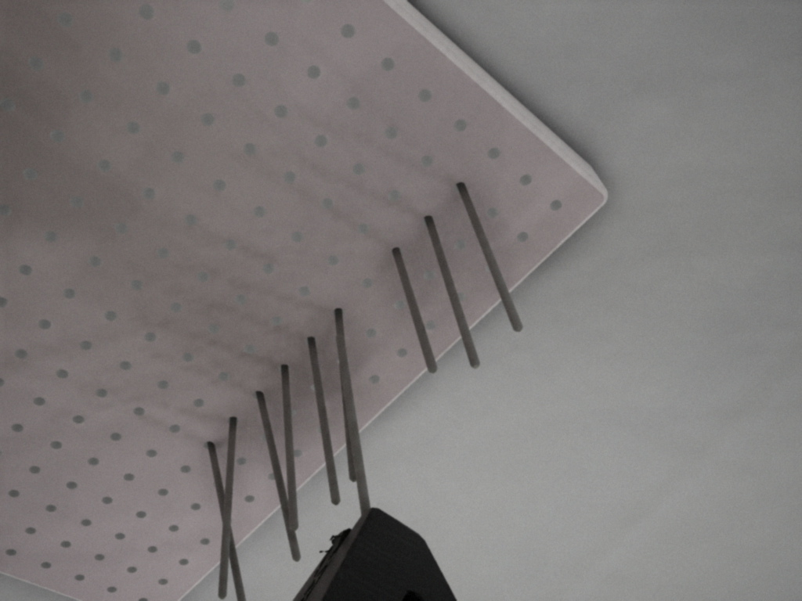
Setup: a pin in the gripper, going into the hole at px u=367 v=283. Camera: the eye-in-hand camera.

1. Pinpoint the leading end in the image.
(339, 335)
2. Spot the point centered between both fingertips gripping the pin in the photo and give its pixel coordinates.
(377, 548)
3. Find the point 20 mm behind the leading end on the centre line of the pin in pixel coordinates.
(350, 409)
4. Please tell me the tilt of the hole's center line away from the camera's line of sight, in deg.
36°
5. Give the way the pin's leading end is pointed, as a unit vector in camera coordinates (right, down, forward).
[-0.15, -0.65, 0.75]
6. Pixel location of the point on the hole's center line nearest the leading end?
(377, 336)
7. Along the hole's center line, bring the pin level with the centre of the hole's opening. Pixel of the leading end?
(332, 282)
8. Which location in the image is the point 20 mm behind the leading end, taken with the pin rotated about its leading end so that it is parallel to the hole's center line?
(349, 403)
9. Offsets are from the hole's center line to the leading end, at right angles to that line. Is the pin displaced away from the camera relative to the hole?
No
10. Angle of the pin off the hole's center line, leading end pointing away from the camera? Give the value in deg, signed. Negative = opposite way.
-4
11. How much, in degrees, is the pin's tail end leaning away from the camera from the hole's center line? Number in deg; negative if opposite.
4
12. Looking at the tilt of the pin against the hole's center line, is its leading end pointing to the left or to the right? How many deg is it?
0°
